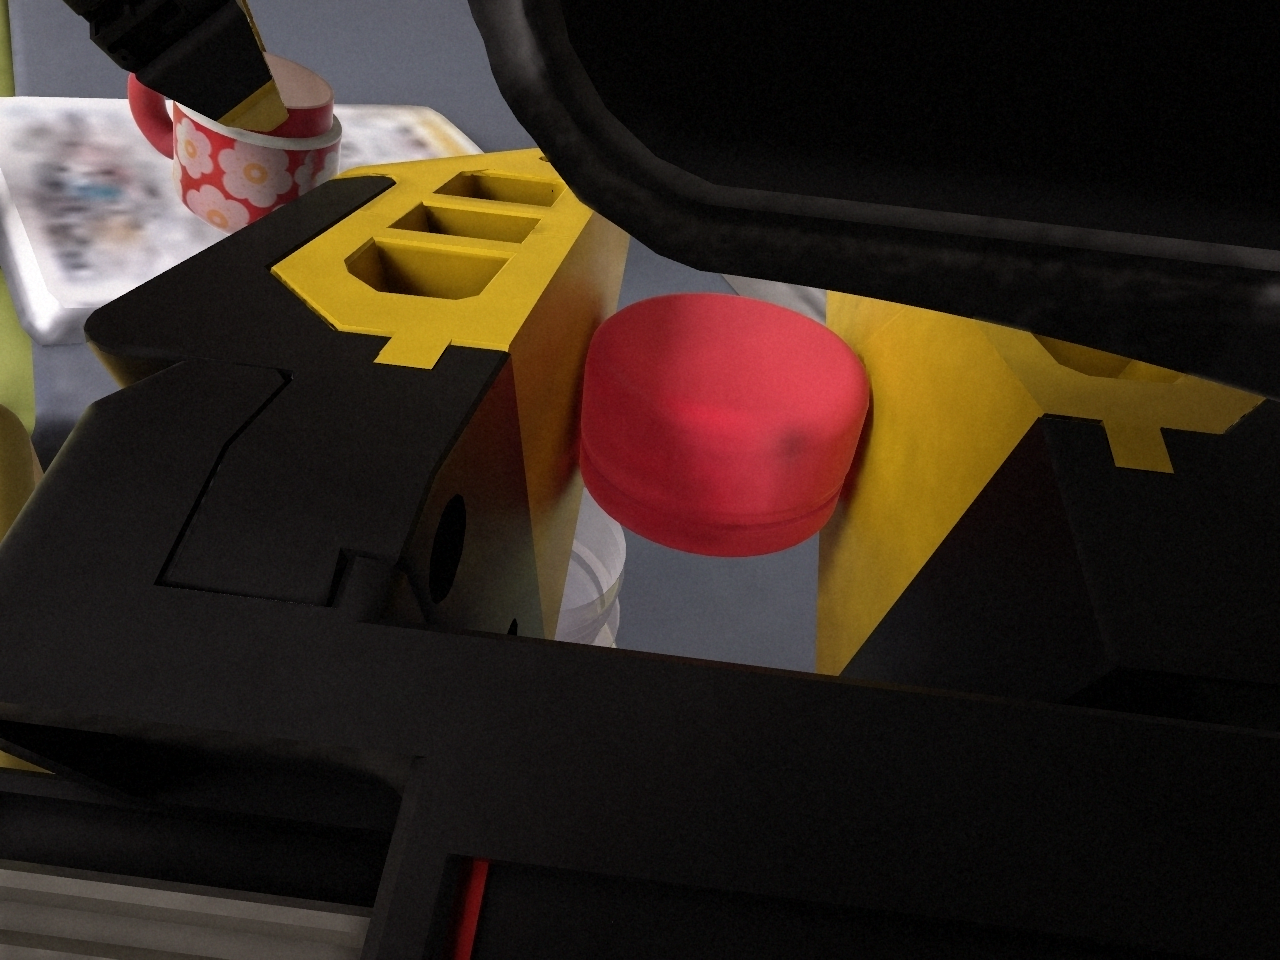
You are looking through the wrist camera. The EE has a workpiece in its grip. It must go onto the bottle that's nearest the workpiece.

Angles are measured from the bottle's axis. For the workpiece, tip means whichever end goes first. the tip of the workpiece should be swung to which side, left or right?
left

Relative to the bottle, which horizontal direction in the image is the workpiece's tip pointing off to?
Right

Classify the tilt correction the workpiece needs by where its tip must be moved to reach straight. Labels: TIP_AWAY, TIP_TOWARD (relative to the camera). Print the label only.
TIP_AWAY

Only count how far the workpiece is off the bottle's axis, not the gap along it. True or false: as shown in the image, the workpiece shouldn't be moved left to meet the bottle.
False

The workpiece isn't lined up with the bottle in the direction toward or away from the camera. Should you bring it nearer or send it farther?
Farther

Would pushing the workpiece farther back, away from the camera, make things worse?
No

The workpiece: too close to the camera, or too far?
Too close
